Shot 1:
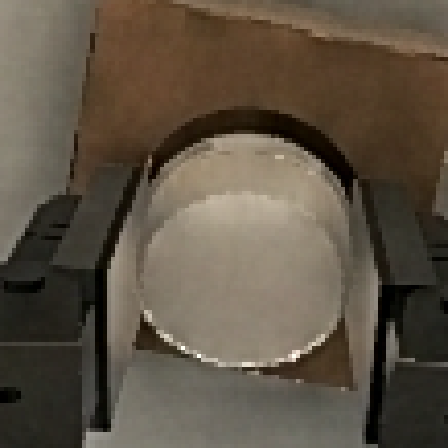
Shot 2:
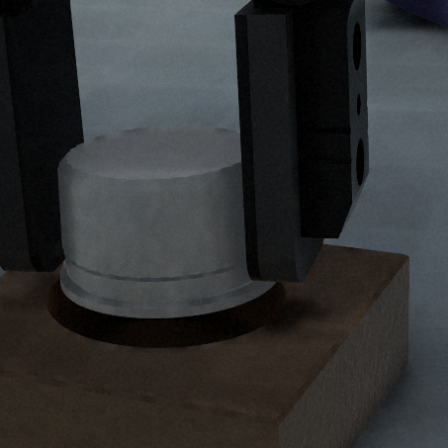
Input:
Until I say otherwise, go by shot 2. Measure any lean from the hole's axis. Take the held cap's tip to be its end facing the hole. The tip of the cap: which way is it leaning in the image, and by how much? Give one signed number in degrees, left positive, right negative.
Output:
-2°
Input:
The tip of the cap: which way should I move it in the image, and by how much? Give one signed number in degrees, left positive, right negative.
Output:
2°
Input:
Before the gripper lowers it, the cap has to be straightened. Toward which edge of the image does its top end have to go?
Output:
Right
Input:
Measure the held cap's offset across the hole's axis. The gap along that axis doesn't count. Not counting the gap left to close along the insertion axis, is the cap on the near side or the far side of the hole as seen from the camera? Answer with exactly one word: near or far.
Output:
far
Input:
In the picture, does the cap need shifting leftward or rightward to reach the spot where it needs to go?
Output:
It needs shifting leftward.
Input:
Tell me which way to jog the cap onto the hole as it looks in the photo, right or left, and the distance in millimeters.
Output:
Left, 1 millimeter
